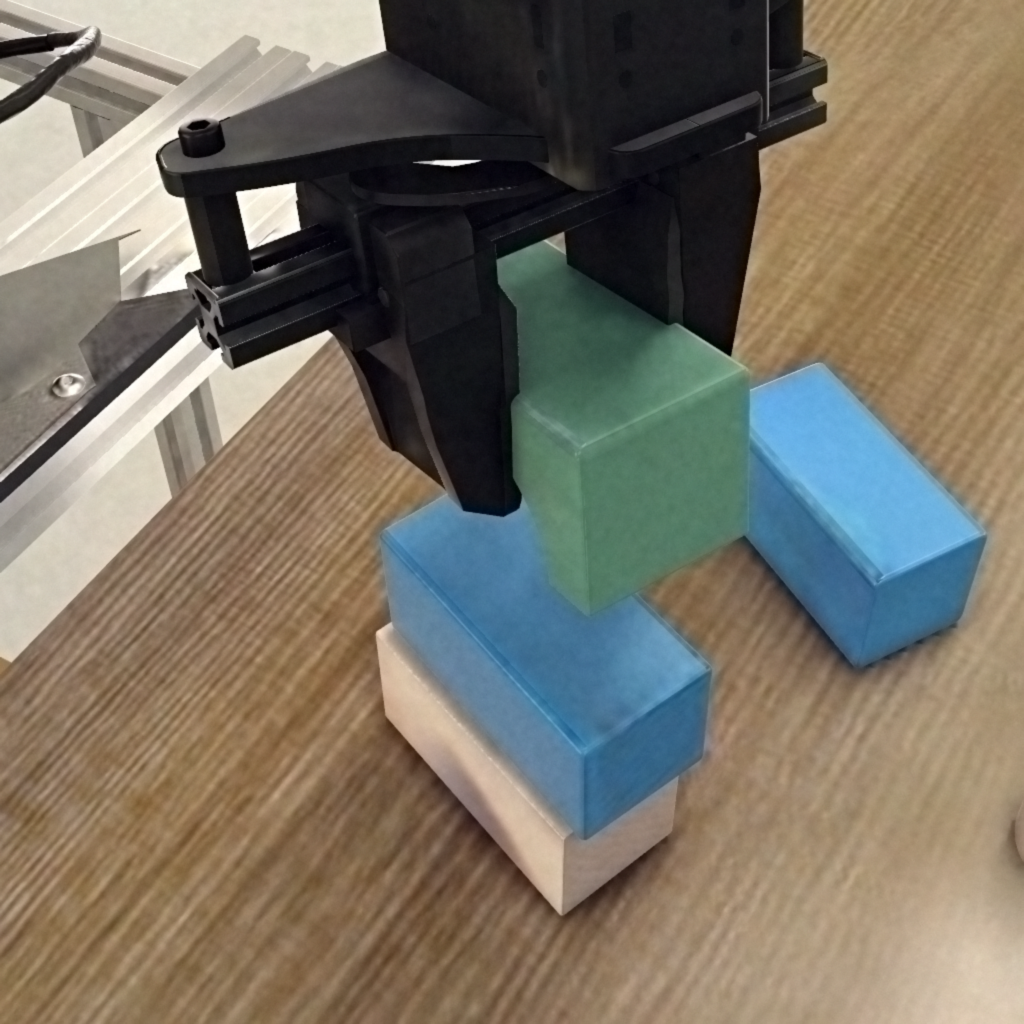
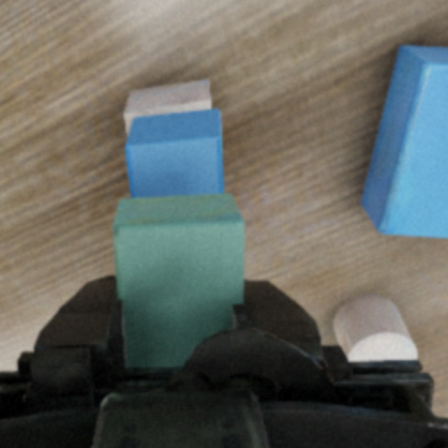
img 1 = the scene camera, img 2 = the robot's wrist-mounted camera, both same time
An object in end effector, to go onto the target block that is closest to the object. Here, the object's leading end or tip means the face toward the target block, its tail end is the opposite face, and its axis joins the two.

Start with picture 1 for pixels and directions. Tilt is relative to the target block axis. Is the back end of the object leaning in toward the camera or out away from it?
away
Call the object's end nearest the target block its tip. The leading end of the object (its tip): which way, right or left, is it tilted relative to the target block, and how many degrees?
Right, 5°
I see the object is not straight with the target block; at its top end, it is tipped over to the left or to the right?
It is tipped to the left.
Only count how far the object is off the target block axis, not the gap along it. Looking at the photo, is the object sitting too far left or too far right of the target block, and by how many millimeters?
Too far right, 2.5 mm
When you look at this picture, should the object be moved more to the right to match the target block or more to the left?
left
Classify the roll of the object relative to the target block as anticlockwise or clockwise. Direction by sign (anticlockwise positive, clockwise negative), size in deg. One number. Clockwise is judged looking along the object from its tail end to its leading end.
-3
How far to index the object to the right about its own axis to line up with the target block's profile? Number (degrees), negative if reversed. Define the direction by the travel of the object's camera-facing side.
3
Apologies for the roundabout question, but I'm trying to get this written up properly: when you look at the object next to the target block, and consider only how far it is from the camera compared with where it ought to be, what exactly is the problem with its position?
It's too close to the camera
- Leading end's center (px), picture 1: [554, 480]
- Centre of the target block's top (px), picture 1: [539, 595]
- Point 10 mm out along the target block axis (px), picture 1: [539, 559]
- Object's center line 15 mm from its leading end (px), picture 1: [545, 403]
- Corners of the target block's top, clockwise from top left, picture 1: [373, 529], [503, 459], [719, 667], [582, 756]
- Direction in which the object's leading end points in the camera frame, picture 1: [0.10, 0.78, 0.62]
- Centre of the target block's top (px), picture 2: [180, 234]
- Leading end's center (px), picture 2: [178, 302]
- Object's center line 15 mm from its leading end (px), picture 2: [178, 323]
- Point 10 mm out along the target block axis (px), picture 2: [179, 249]
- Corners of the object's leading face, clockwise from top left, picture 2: [118, 196], [231, 192], [231, 397], [131, 399]
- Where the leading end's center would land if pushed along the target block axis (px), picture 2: [180, 247]
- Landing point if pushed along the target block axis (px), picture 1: [553, 612]
